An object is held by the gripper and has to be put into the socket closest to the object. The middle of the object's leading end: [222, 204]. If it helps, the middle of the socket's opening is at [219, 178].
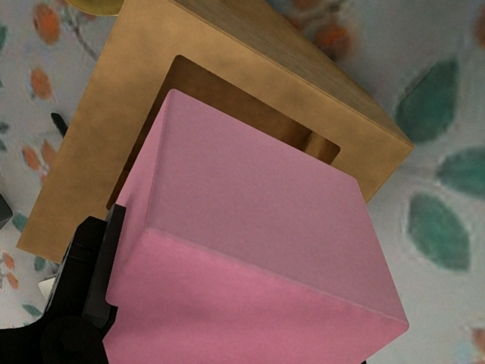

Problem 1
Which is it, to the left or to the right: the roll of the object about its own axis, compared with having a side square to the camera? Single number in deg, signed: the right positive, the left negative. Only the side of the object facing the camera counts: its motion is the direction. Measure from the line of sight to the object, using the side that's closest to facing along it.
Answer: +29
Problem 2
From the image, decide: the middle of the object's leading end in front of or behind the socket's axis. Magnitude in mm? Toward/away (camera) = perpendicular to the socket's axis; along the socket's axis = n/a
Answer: In front, 0.3 mm
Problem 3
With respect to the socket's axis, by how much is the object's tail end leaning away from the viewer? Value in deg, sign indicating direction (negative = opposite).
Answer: +11
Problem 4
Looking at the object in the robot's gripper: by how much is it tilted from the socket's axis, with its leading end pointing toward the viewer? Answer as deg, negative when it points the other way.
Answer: +11
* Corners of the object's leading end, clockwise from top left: [172, 85], [361, 178], [256, 285], [94, 229]
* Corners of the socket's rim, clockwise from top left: [178, 53], [346, 148], [251, 272], [98, 206]
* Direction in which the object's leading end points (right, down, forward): [-0.03, -0.65, 0.76]
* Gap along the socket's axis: 20.2 mm
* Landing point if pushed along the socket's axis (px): [222, 177]
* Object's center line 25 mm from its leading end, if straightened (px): [223, 247]
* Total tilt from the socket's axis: 11 degrees
